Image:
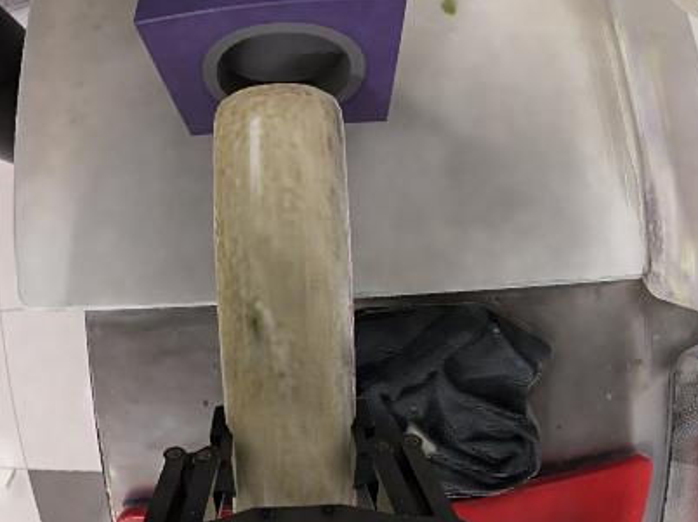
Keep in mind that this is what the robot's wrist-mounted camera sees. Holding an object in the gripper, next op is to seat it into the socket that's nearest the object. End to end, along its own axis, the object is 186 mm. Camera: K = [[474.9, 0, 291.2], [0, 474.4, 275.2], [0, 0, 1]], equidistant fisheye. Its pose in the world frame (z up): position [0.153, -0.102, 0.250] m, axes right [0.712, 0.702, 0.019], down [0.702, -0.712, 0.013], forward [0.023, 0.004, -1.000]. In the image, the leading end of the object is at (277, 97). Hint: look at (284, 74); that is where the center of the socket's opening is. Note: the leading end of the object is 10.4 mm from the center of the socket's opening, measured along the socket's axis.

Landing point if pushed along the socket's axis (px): (277, 75)
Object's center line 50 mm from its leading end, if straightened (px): (282, 225)
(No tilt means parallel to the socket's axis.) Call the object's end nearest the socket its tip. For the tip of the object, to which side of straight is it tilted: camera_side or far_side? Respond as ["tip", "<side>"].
["tip", "camera_side"]
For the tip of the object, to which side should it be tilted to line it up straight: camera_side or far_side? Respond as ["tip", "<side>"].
["tip", "far_side"]
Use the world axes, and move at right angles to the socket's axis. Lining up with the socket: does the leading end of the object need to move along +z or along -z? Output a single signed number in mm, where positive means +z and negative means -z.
0.6
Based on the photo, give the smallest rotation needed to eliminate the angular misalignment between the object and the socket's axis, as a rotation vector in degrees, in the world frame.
[-10, -11, 0]
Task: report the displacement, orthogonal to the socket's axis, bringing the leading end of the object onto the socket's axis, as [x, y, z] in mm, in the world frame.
[1.6, 2.0, 0.6]
